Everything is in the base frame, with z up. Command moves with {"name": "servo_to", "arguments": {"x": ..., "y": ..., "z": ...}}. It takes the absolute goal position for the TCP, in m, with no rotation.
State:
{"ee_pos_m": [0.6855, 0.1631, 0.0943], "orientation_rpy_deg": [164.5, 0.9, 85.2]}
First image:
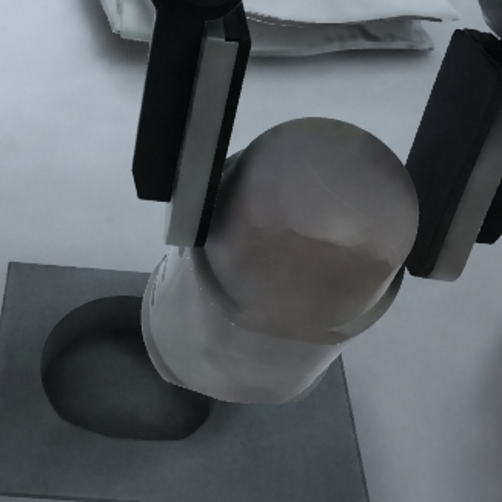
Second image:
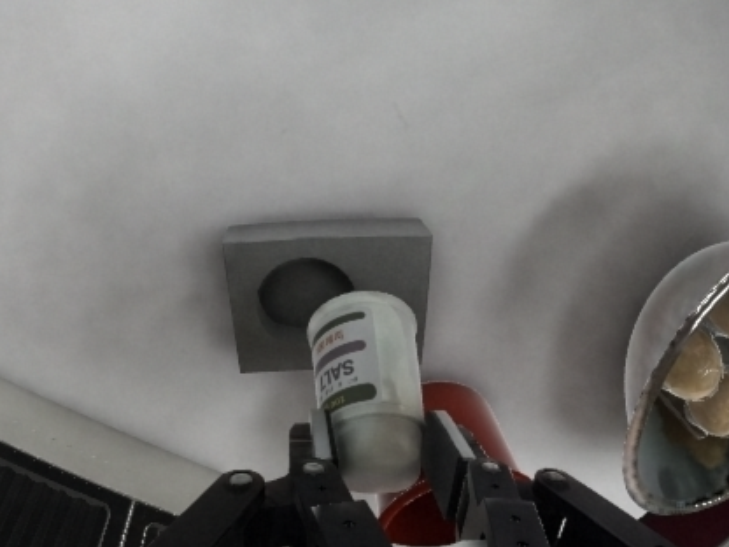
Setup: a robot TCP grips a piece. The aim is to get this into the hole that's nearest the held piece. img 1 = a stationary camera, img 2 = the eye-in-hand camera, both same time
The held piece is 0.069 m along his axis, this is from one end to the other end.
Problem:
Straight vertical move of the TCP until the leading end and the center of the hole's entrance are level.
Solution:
{"name": "servo_to", "arguments": {"x": 0.6855, "y": 0.1631, "z": 0.0717}}
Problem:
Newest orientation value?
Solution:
[164.5, 0.9, 85.2]
